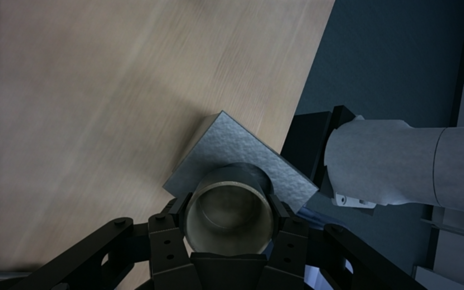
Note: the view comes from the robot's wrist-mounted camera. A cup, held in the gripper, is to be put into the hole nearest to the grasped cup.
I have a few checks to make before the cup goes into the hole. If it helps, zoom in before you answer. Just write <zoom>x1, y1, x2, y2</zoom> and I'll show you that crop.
<zoom>160, 120, 330, 290</zoom>
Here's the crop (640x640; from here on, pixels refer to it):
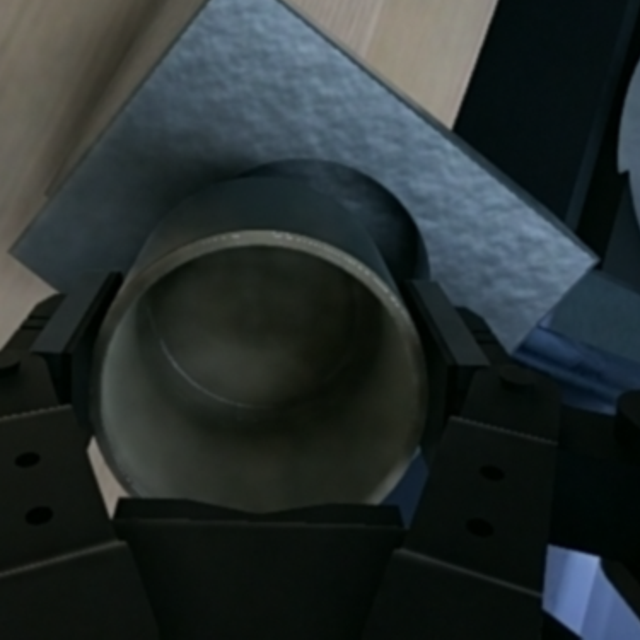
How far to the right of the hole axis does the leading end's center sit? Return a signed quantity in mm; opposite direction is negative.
-9.1
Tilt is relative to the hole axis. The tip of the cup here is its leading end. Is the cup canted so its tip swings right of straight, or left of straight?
Left
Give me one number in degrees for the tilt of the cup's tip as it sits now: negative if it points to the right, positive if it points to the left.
+4°
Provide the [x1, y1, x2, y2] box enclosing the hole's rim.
[179, 158, 430, 399]
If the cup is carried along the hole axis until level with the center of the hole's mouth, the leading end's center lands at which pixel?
(264, 278)
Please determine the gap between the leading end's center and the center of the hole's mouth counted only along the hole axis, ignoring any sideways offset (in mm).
13.1 mm
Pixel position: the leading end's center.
(260, 300)
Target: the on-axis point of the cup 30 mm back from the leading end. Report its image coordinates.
(258, 370)
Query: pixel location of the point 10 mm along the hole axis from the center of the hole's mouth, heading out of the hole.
(302, 298)
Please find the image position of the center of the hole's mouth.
(303, 281)
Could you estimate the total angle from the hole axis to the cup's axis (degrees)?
4 deg
